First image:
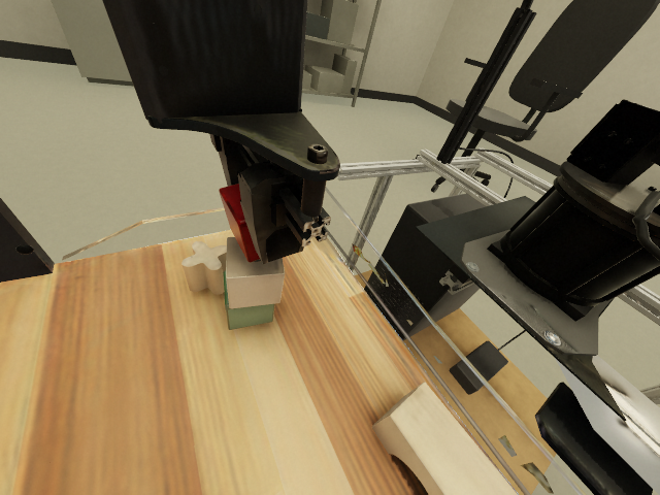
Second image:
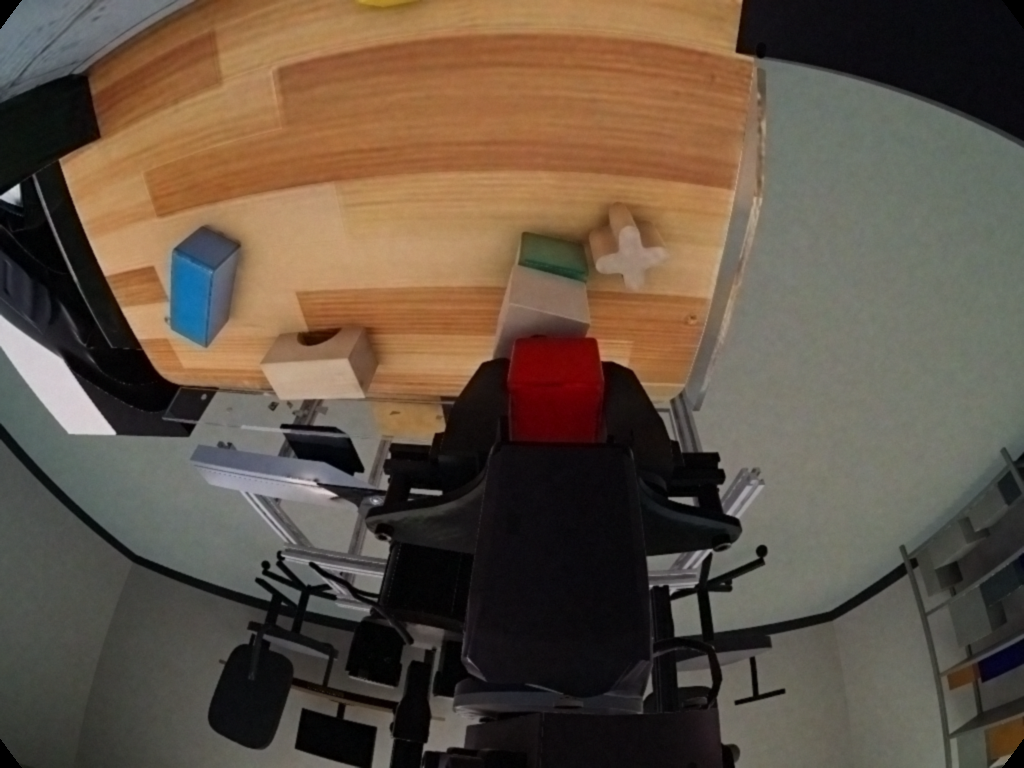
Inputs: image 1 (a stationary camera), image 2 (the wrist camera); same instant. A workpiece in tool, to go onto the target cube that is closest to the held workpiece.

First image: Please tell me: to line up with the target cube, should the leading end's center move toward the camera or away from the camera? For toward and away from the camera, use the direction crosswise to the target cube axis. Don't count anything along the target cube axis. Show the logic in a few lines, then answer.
The first image: leading end at [265, 236], target cube at [254, 254]
The second image: leading end at [555, 371], target cube at [539, 345]
Let g be the gap along the axis, d the offset away from the first image's camera, and s the offset to the right in the first image
s ≈ 5.4 mm
In the first image it looks 10.0 mm out along the axis: 0.69 g + 0.72 d - 0.02 s = 10.0
In the second image it looks 6.2 mm across the axis (right is positive): 0.93 d - 0.36 s = 6.2
Solving: g = 5.5 mm, d = 8.8 mm
So: toward
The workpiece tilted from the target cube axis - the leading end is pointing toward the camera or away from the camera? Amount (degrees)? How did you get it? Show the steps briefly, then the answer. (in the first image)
Leading end at [265, 236]
10 mm back along its center line: [263, 224]
If it were straight, that would be at [266, 223]
The difference has a component of 0.9 px toward the camera
At about 1.18 px/mm, that's 0.9 / 1.18 = 0.8 mm
Its tail end leans asin(0.8 / 10) = 5° that way, so its leading end points away from the camera
So: away, 5°
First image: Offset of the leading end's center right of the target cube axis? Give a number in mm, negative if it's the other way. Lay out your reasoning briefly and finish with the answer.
Leading end at [265, 236], target cube at [254, 254]
Gap along the axis ≈ 5.4 mm
Pushed straight on, it lands at [265, 243]
Its miss has a component of 9.9 px right
Scale that way ≈ 1.83 px/mm
Offset = 9.9 / 1.83 = 5.4 mm
So: 5.4
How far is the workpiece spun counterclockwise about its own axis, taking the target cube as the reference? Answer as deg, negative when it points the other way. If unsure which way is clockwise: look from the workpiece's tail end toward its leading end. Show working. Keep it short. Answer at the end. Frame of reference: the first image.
Across its leading end, its midline runs from [239, 246] to [289, 228]
Matched to the target cube, that would run from [237, 240] to [291, 233]
So it's rolled about 17° counterclockwise
So: 17
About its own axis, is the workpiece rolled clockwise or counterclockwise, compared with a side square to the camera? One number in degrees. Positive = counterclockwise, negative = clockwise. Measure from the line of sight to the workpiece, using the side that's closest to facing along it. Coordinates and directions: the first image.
16
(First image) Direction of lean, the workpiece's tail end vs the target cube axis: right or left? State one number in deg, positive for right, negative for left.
-8
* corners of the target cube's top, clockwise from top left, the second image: [508, 303], [592, 323], [566, 381], [490, 364]
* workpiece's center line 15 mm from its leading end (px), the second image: [555, 395]
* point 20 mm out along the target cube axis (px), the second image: [538, 382]
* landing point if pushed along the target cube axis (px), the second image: [555, 362]
